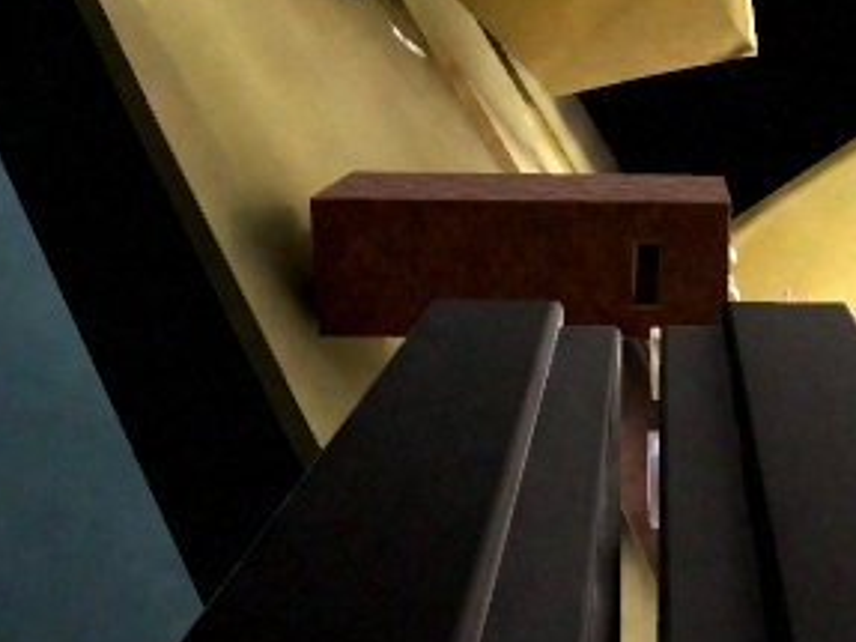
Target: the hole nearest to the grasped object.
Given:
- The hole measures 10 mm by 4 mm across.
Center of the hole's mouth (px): [645, 274]
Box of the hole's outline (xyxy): [633, 243, 658, 304]
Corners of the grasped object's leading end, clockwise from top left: [651, 327], [659, 327], [659, 382], [651, 382]
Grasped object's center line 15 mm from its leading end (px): [656, 395]
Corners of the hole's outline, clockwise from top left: [633, 243], [658, 244], [657, 304], [633, 304]
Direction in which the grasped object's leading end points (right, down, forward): [-0.02, -0.25, 0.97]
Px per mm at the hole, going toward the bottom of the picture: 6.0
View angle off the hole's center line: 14°
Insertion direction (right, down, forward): [0.00, -0.26, 0.97]
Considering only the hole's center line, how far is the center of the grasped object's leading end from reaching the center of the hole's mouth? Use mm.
Unclear from nearly end-on: roughly 42 to 62 mm. A side view would help.
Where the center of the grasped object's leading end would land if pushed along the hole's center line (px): [657, 263]
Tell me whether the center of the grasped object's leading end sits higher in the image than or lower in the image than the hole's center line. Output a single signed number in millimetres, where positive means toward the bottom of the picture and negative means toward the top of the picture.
-2
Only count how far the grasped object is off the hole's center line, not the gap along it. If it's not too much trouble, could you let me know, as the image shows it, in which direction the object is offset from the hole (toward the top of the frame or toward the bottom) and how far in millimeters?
Toward the top of the frame, 2 mm
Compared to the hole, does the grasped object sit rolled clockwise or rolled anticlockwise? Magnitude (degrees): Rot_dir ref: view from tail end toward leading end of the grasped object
1° anticlockwise
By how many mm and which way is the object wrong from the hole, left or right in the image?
2 mm right
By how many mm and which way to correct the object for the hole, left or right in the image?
2 mm left
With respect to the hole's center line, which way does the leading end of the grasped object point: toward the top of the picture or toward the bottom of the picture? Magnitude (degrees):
0°
